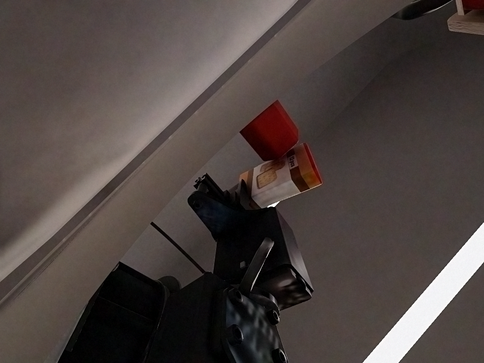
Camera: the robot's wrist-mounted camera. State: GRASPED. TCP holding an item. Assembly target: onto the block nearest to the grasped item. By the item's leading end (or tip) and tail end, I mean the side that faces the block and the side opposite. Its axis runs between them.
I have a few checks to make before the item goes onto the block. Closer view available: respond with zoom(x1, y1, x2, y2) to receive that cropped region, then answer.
zoom(200, 100, 340, 240)
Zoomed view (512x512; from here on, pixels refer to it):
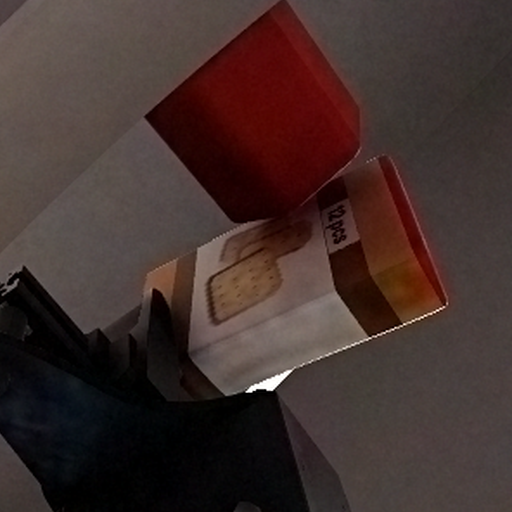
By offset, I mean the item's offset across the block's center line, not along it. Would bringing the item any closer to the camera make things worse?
Yes
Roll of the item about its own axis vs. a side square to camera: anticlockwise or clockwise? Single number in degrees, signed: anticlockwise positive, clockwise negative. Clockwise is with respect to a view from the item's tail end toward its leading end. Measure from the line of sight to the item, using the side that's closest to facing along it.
+18
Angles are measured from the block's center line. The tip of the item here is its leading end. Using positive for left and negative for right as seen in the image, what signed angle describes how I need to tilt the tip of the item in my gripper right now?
5°
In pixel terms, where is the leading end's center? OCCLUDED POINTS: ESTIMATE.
[256, 263]
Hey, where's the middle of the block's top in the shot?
[297, 168]
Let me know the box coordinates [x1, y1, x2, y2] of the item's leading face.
[116, 147, 424, 385]
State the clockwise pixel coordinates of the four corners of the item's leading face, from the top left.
[144, 272], [388, 147], [424, 250], [116, 385]
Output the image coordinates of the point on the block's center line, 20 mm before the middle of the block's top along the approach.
[338, 222]
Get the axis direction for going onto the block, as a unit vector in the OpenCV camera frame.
[-0.64, -0.66, -0.40]
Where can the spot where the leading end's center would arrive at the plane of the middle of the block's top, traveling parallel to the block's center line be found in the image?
[243, 248]
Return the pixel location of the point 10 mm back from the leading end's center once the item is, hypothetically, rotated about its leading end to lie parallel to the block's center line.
[279, 290]
